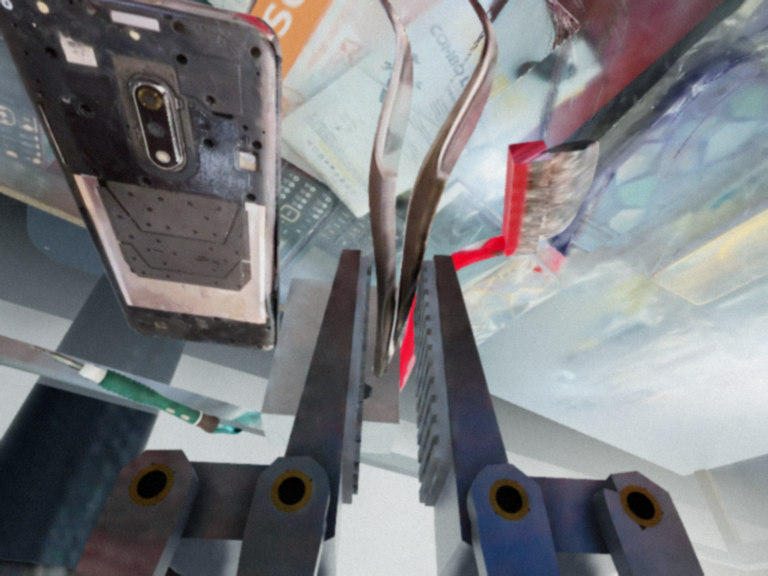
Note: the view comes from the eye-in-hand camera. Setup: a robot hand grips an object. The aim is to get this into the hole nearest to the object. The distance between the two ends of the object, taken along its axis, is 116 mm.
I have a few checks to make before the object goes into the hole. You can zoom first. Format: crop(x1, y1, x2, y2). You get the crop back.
crop(340, 320, 440, 420)
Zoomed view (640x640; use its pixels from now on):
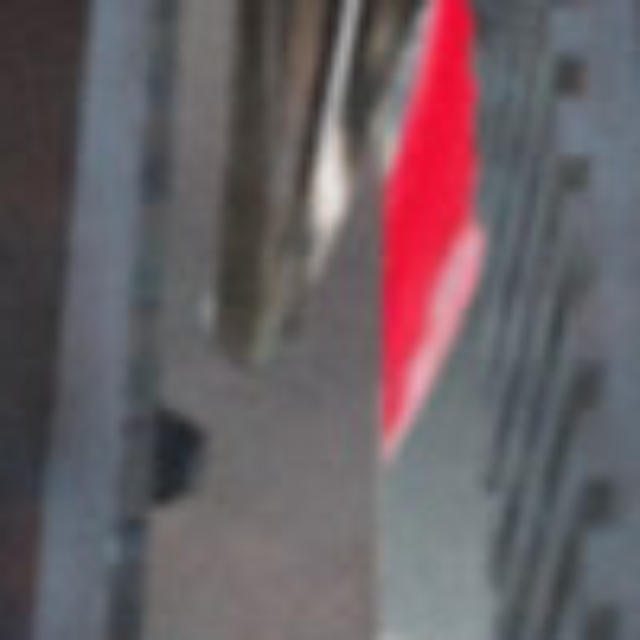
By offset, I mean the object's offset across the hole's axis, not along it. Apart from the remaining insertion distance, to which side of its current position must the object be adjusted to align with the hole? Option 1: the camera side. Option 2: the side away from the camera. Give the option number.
1
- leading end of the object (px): (251, 330)
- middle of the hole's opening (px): (137, 454)
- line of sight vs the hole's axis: 27.5°
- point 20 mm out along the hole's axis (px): (166, 276)
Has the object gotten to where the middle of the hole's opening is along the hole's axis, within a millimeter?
no
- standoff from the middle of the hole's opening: 13.4 mm
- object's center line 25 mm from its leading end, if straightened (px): (307, 68)
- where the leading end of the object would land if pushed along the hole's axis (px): (226, 445)
